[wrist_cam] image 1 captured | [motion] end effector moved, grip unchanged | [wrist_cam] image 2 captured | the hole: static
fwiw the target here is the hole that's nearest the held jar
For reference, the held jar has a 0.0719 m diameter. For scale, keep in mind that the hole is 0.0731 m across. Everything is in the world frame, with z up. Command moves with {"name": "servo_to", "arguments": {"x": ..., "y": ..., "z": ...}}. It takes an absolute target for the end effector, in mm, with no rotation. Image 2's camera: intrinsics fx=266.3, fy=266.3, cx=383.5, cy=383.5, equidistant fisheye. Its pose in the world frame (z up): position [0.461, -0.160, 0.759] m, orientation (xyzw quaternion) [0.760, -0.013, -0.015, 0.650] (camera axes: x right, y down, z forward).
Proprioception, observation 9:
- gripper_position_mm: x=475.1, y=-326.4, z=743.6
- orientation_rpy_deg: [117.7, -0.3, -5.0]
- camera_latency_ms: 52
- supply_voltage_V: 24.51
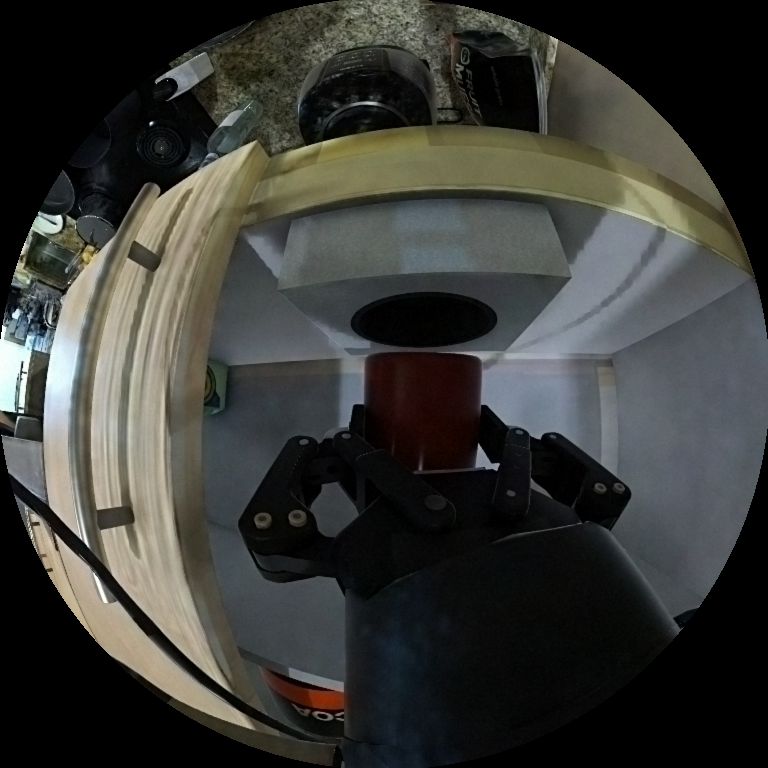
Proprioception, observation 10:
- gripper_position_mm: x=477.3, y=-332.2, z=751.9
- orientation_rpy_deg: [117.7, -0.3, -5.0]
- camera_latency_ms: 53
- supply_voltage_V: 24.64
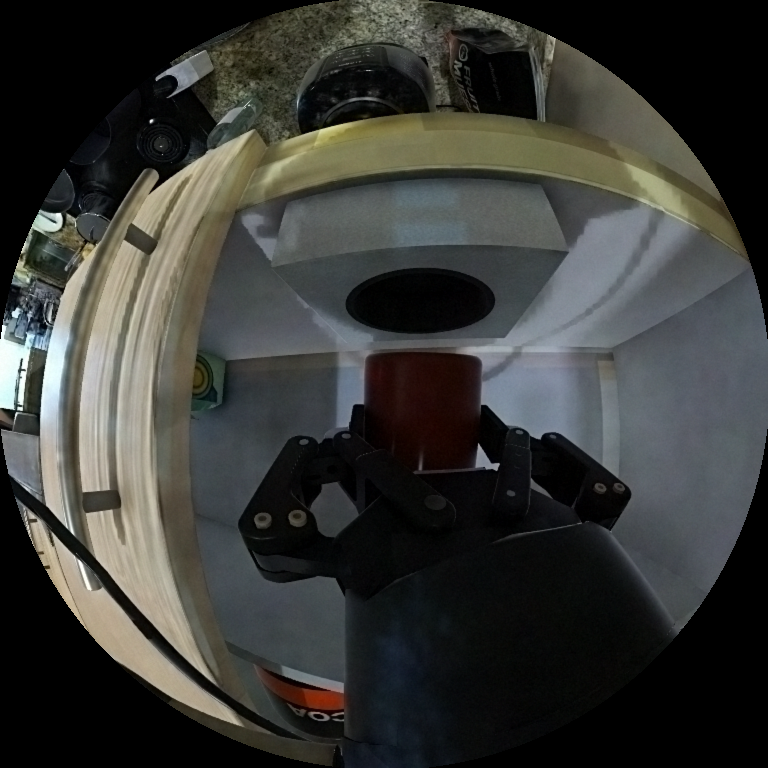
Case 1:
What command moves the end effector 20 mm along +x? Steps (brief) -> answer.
Now at x=477.3, y=-332.2, z=751.9
Move by x=20.0, y=0.0, z=0.0
x: 477.3 + 20.0 = 497.3
y: -332.2 + 0.0 = -332.2
z: 751.9 + 0.0 = 751.9
So: {"name": "servo_to", "arguments": {"x": 497.3, "y": -332.2, "z": 751.9}}
